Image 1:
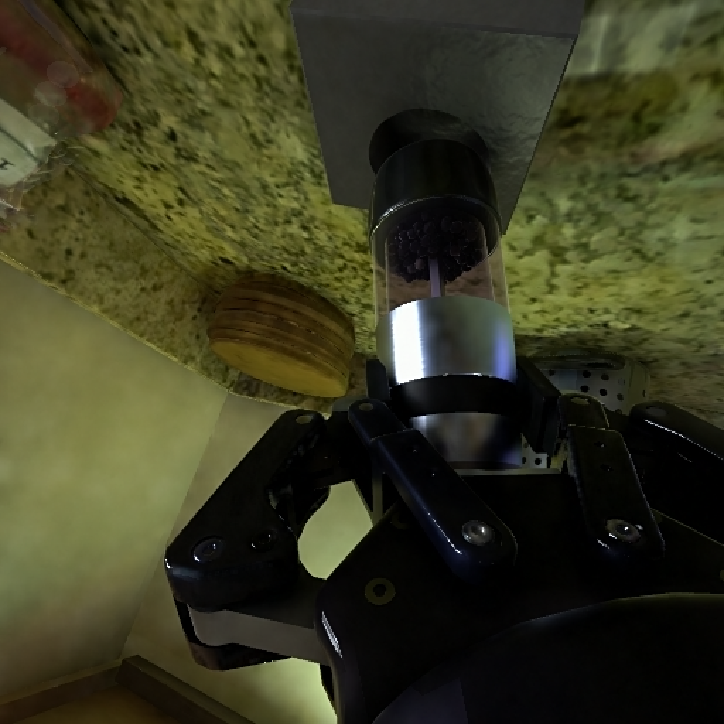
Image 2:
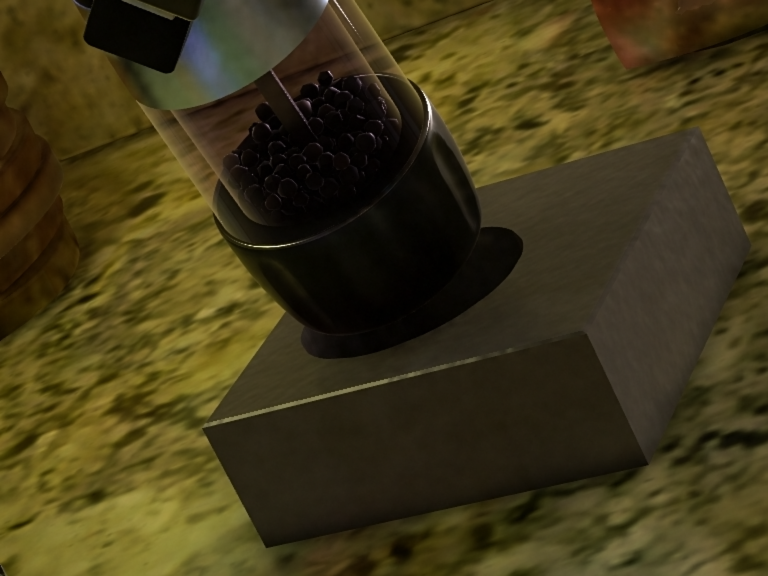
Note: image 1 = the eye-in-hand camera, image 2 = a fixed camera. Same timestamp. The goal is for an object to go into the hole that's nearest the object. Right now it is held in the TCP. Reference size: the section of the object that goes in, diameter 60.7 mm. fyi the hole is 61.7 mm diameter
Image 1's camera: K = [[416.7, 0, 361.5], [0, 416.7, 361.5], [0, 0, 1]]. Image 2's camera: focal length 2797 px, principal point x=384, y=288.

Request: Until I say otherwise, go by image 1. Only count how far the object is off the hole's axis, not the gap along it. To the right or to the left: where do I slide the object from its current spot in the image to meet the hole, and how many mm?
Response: To the left, 3.5 mm
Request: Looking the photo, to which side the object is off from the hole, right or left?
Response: Right
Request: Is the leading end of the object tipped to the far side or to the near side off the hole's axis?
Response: far side
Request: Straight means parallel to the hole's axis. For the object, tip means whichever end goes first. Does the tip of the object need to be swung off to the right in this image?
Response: Yes.
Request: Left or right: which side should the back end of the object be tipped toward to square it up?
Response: Left
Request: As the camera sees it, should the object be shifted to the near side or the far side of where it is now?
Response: the far side
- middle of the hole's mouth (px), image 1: x=427, y=165
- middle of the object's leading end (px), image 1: x=429, y=184
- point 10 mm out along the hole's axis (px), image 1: x=422, y=180
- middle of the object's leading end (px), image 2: x=387, y=257
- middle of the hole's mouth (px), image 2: x=411, y=291
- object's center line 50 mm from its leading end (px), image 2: x=290, y=116
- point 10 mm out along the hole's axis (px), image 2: x=394, y=257
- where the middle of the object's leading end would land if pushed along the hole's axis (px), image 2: x=407, y=298
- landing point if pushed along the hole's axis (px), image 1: x=434, y=165
